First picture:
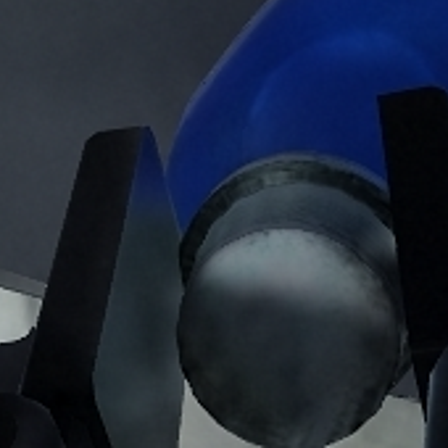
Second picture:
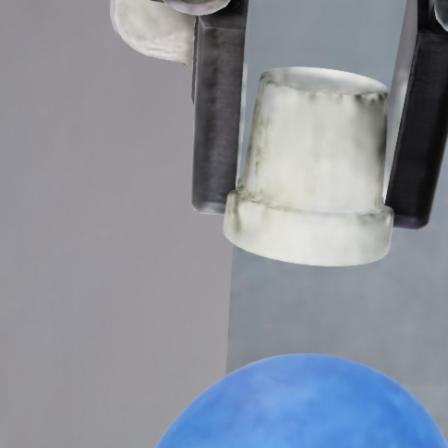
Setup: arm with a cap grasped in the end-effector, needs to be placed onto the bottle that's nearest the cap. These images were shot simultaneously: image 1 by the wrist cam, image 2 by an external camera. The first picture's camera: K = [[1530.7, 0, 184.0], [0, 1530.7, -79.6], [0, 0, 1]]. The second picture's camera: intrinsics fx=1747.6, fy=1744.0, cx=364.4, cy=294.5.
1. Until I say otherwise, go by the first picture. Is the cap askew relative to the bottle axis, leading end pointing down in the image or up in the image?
up
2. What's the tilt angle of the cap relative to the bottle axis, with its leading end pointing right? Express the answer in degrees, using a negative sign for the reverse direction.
-3.4
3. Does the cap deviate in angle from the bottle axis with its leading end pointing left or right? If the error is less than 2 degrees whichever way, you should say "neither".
left
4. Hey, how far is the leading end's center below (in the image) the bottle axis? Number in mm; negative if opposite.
7
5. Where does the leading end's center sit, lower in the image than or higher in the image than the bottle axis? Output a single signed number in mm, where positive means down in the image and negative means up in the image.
7
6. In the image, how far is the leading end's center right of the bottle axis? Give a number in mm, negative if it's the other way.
0
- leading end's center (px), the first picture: (305,274)
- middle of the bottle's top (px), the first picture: (327,175)
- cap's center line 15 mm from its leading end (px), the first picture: (295,312)
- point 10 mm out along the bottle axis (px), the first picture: (316,187)
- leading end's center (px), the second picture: (306,240)
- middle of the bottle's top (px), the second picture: (304,362)
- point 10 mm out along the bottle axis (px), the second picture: (307,302)
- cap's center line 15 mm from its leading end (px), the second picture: (317,145)
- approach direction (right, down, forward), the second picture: [-0.07, 0.96, 0.28]
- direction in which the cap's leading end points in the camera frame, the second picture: [-0.12, 0.94, 0.31]
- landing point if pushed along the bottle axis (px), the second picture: (298,376)
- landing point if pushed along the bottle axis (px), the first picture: (329,236)
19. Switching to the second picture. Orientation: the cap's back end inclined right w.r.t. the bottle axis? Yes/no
yes
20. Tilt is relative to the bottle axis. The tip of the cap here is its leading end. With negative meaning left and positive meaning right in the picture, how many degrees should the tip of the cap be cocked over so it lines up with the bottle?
3.1°
